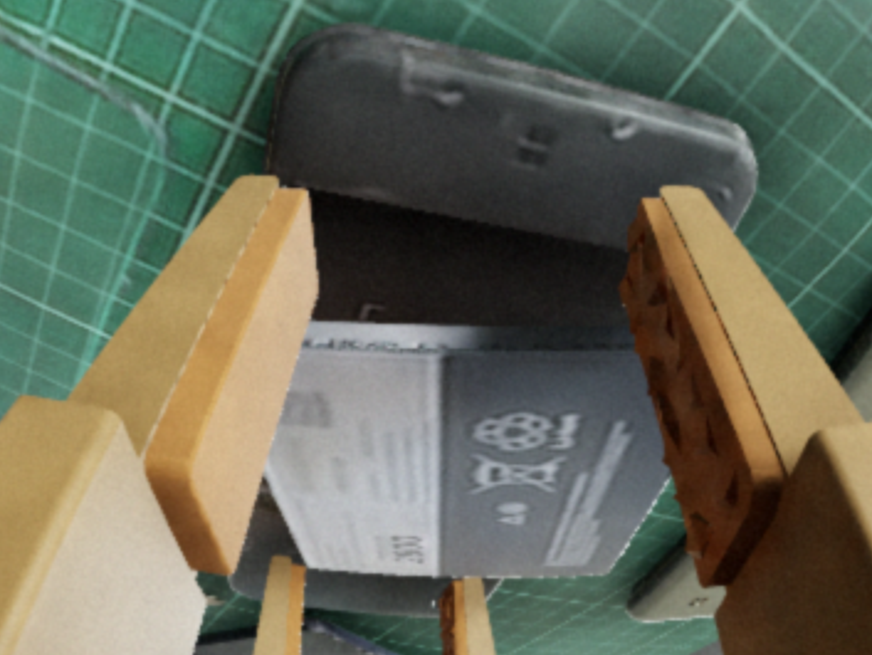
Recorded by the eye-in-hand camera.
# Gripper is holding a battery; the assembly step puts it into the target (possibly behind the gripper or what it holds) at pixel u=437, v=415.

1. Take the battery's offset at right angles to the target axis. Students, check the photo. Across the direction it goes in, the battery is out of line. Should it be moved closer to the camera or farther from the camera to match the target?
Farther
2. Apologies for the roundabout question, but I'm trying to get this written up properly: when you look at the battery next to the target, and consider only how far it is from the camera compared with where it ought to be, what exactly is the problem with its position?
It's too close to the camera
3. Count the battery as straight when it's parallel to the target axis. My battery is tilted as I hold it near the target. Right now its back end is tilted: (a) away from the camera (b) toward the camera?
a
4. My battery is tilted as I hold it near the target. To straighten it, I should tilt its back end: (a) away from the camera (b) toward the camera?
b
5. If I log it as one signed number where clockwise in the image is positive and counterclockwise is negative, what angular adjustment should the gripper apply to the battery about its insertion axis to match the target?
14.2°
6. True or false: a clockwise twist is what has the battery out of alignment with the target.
False
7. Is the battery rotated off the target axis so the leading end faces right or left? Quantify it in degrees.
5.3° right
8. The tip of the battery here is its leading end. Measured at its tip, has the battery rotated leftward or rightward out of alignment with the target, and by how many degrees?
Rightward, 5.3°
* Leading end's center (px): [465, 478]
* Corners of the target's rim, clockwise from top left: [281, 181], [707, 263], [528, 538], [241, 508]
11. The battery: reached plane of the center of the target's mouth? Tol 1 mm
No
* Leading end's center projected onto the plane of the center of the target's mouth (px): [458, 398]
